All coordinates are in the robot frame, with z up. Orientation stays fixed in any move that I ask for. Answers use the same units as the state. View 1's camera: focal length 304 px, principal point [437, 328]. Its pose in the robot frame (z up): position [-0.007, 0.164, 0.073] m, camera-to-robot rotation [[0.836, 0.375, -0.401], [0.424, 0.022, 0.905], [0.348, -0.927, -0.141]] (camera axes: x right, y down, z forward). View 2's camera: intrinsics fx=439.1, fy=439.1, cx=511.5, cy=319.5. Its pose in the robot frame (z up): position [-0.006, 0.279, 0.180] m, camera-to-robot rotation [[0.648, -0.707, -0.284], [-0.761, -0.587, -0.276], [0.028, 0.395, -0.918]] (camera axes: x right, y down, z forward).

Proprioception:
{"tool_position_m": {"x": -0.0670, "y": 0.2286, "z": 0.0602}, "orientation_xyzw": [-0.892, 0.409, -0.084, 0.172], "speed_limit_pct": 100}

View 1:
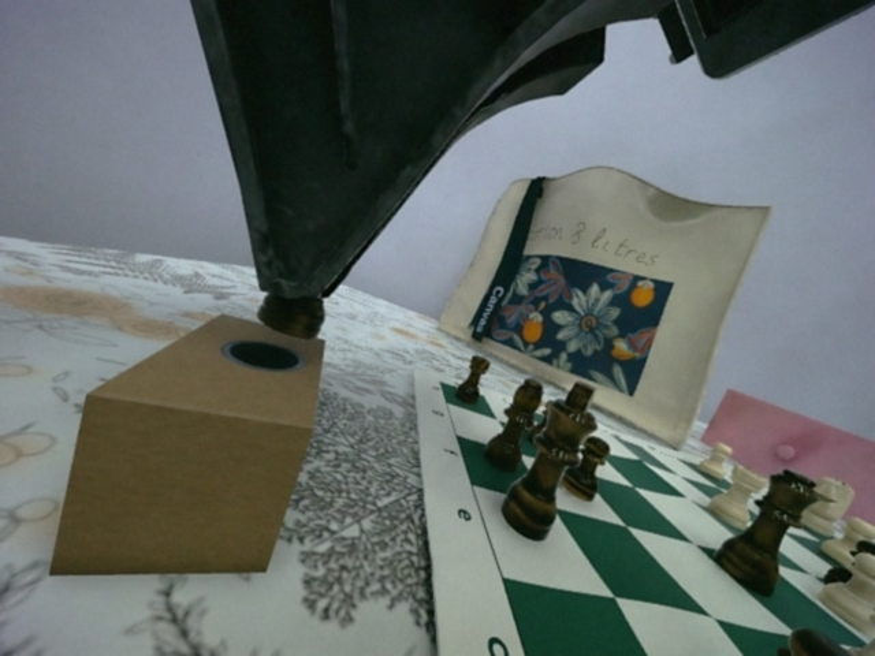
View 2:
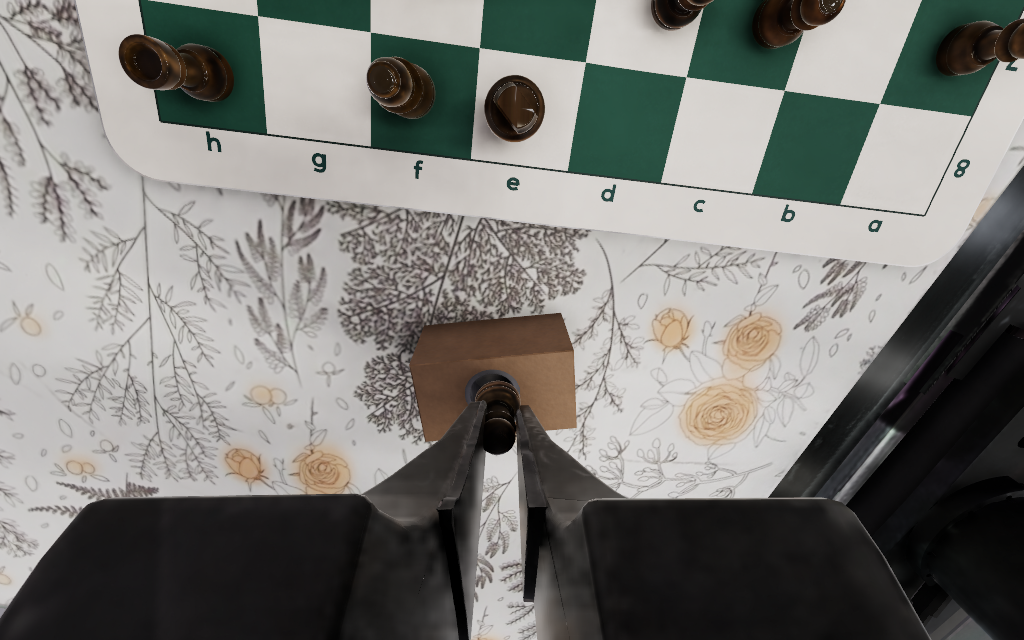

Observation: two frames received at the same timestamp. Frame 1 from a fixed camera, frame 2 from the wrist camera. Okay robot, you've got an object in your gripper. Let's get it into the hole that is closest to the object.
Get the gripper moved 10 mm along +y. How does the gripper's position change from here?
{"x": 0.0000, "y": 0.0100, "z": 0.0000}
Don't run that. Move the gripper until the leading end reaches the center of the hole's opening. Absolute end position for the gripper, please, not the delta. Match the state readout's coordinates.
{"x": -0.0711, "y": 0.2279, "z": 0.0497}
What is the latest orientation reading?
[-0.892, 0.409, -0.084, 0.172]
